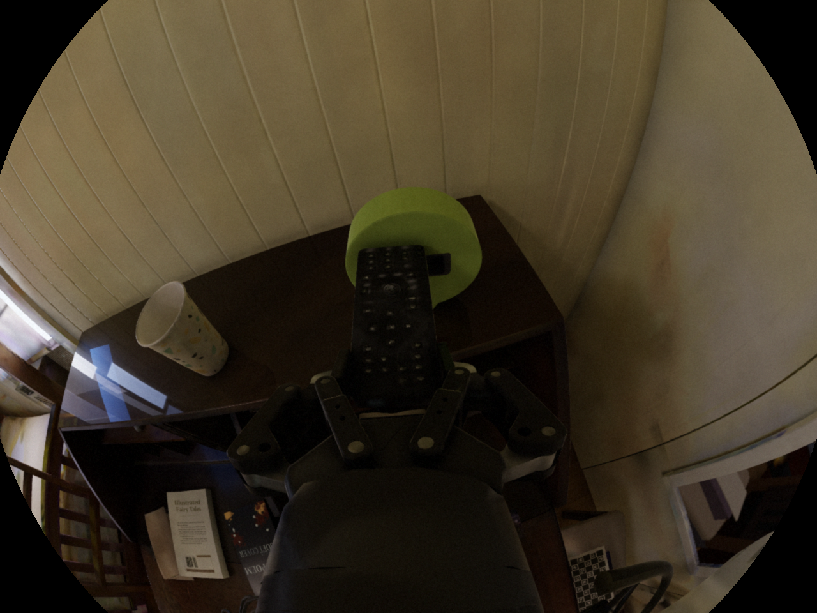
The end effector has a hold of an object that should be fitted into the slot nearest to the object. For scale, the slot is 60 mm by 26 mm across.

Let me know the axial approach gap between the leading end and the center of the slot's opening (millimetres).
4.1 mm
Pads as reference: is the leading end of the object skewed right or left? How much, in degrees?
right, 1 deg
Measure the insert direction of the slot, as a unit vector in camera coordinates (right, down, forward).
[-0.05, -0.81, 0.58]
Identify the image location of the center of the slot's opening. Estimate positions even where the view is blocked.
[414, 267]
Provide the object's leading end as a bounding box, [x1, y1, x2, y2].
[360, 244, 422, 265]
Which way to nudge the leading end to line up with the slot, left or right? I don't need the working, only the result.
right
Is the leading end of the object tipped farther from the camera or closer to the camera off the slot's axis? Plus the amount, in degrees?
farther, 1 deg
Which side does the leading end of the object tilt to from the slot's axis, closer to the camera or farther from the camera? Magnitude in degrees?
farther, 1 deg
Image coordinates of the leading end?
[392, 255]
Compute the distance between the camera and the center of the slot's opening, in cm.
28.6 cm
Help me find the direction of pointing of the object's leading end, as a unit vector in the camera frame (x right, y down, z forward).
[-0.05, -0.80, 0.60]
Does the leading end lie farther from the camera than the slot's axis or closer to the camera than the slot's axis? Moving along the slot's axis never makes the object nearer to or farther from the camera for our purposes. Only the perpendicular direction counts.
closer
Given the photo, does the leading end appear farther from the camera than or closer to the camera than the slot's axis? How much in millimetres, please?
closer, 22.5 mm
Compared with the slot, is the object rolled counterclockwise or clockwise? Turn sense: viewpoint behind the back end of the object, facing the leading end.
clockwise
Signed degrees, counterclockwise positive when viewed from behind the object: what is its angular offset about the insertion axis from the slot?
-4
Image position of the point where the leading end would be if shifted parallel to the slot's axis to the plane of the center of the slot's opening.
[392, 252]
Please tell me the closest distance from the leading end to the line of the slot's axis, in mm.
30.1 mm
